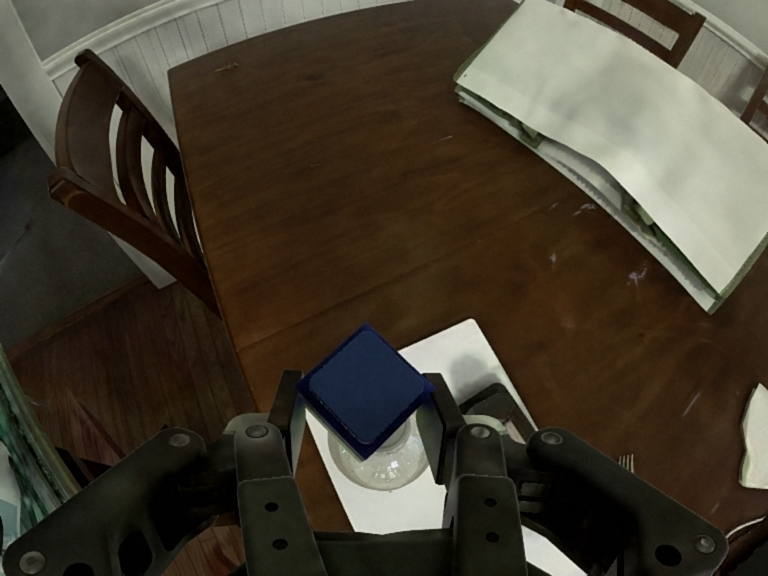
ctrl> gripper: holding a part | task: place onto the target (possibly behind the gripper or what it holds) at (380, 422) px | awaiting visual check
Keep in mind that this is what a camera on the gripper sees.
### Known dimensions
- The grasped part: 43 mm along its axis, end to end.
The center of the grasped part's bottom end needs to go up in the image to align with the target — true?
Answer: No
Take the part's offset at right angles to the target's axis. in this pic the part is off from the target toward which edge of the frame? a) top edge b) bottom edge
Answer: a
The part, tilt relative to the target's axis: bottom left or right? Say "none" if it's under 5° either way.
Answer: Left
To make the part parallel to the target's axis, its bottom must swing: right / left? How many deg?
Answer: Right, 6.8°
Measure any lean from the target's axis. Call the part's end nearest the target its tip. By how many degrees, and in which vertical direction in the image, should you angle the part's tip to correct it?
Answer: 2.1° down
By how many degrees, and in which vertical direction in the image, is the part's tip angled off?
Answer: 2.1° up
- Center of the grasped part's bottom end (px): (360, 408)
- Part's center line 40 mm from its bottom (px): (366, 387)
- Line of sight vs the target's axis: 9.7°
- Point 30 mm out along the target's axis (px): (378, 409)
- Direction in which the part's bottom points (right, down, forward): [-0.10, 0.45, 0.88]
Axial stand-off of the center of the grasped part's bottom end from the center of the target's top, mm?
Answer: Unclear from nearly end-on: about 9 to 29 mm. A look from the side would settle it.
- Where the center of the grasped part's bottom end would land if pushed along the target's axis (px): (363, 418)
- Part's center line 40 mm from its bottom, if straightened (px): (350, 382)
